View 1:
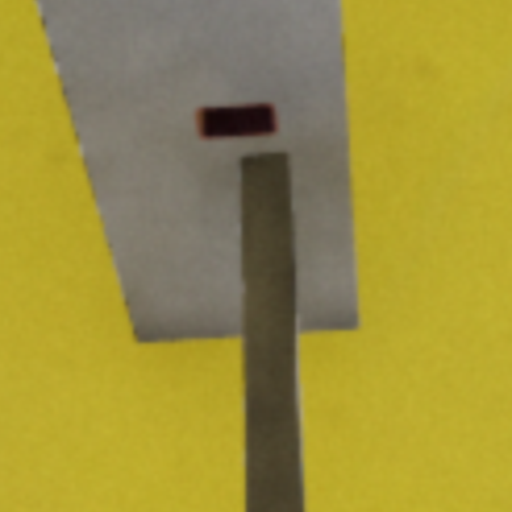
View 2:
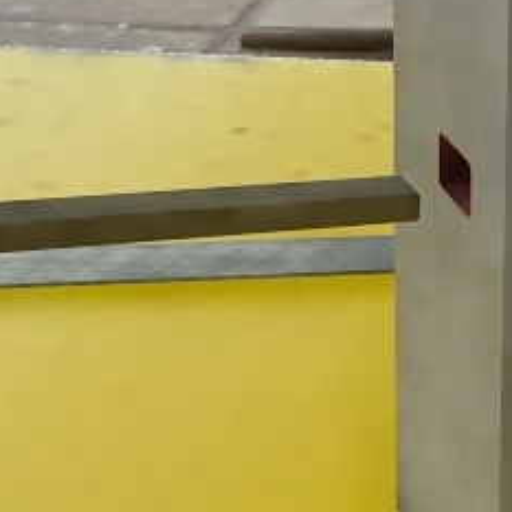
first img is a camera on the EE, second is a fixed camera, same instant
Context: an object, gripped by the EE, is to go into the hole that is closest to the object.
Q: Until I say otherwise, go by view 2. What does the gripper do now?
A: Tilt the object's rear end 4 degrees down in the image, pivoting on its leading end. Roll it 3 degrees clockwise, as seen from its rear end. Shift the object 1.7 mm up in the image and 3.0 mm farther from the camera. Then guide it straight in.
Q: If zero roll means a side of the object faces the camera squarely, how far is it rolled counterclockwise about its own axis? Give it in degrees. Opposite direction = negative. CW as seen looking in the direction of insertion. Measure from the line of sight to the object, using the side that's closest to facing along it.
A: -22
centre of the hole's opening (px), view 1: (236, 121)
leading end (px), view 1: (265, 159)
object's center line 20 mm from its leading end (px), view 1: (269, 289)
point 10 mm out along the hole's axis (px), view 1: (238, 187)
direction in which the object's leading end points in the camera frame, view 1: [-0.03, -0.83, 0.56]
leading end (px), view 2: (411, 197)
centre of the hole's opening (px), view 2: (454, 174)
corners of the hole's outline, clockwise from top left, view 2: (439, 131), (470, 164), (470, 219), (439, 183)
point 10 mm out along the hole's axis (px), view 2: (363, 188)
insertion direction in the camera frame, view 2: [0.94, -0.10, 0.32]
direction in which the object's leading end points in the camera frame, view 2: [0.94, -0.02, 0.34]
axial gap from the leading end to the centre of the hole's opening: 6.0 mm
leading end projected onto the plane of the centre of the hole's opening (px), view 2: (466, 189)
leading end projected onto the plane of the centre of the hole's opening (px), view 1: (263, 120)
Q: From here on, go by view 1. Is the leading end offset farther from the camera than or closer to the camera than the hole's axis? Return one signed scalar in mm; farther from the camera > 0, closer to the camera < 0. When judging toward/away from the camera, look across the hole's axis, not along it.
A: 0.0
